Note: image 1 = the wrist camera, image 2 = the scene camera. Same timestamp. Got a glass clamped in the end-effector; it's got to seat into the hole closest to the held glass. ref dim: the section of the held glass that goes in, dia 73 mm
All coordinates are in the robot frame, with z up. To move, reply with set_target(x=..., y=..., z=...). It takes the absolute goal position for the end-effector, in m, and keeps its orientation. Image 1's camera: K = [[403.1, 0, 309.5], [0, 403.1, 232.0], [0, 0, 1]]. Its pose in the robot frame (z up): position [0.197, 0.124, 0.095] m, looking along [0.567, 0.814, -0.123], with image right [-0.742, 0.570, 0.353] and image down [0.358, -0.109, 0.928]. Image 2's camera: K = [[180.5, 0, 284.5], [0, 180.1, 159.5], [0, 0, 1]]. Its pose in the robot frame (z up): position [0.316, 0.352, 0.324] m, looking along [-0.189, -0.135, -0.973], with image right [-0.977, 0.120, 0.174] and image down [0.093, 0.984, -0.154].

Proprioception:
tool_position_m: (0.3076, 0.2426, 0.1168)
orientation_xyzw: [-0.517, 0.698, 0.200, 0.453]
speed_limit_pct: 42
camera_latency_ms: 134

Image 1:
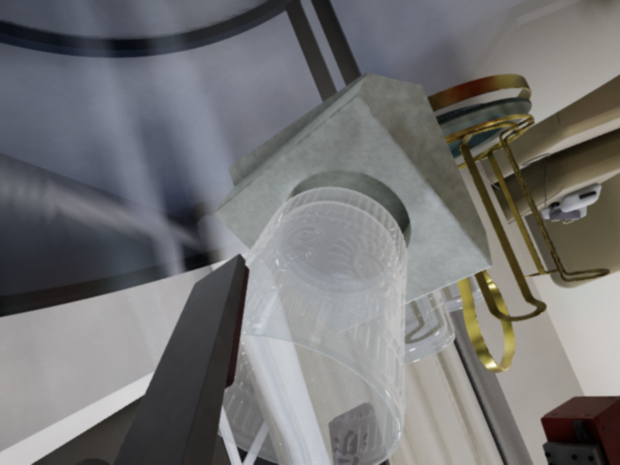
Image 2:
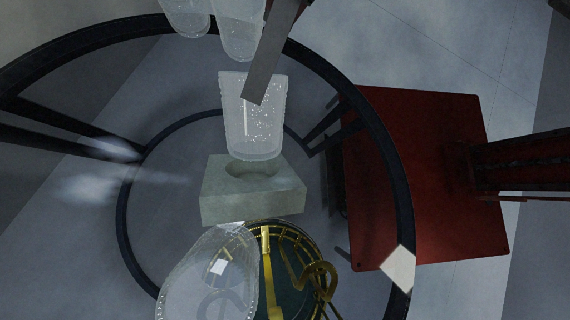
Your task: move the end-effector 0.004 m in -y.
set_target(x=0.3076, y=0.2386, z=0.1168)
